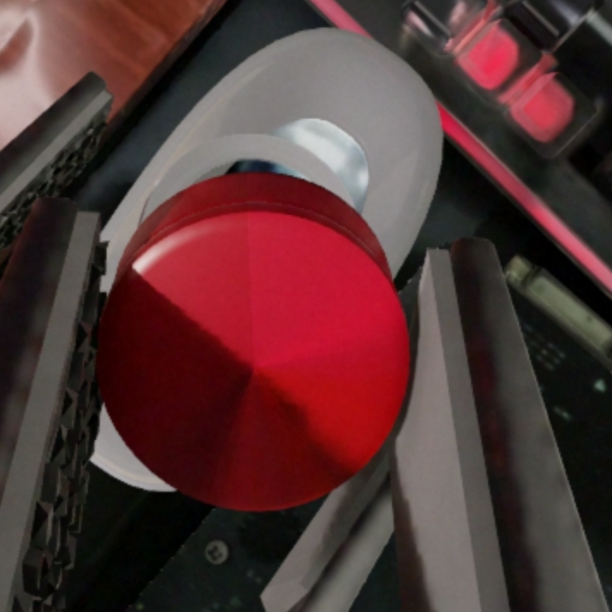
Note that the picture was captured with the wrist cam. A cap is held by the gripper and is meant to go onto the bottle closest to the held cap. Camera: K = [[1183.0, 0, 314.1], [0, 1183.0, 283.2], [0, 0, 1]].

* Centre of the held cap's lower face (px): (255, 311)
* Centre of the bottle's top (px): (251, 244)
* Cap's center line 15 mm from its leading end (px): (255, 357)
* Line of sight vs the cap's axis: 17.1 deg
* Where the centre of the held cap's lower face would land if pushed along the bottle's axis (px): (254, 310)
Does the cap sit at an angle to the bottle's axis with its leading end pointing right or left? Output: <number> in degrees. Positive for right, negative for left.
0.8
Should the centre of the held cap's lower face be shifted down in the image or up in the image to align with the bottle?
Up
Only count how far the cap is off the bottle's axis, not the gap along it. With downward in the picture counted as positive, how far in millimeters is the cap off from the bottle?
+7 mm
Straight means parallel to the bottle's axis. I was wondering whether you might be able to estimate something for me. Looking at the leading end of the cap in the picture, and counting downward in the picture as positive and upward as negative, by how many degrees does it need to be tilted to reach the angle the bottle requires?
+16.1°
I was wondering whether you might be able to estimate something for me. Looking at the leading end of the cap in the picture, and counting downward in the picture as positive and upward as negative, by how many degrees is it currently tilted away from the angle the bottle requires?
-16.1°
